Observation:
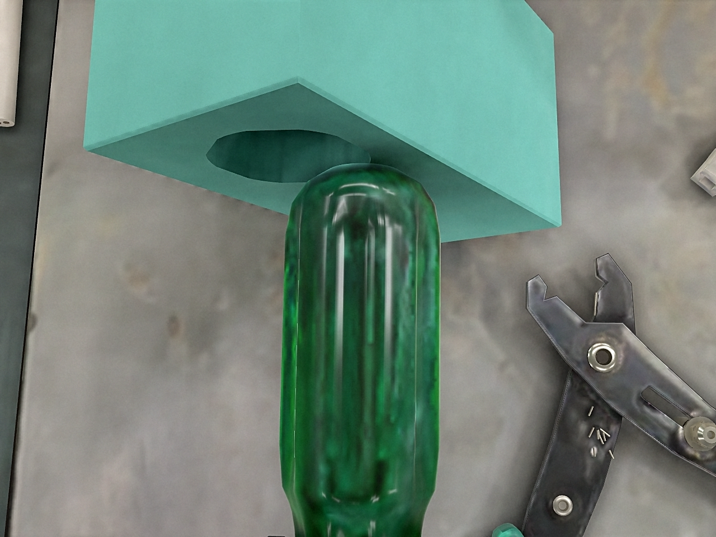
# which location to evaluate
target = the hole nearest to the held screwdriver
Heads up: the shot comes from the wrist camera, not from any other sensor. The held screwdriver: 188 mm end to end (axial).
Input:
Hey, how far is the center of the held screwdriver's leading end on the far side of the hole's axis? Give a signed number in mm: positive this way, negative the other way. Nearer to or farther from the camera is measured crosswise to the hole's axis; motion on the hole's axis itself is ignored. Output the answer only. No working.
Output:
1.2
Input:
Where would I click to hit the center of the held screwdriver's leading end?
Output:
[363, 170]
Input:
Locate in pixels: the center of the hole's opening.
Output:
[288, 159]
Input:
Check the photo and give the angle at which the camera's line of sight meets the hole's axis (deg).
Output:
71 deg
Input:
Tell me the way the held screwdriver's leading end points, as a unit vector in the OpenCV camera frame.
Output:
[0.01, -0.99, 0.17]
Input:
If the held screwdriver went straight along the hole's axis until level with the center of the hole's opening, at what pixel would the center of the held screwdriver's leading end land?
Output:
[363, 163]
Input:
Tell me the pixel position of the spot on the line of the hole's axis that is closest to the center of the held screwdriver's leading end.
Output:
[288, 166]
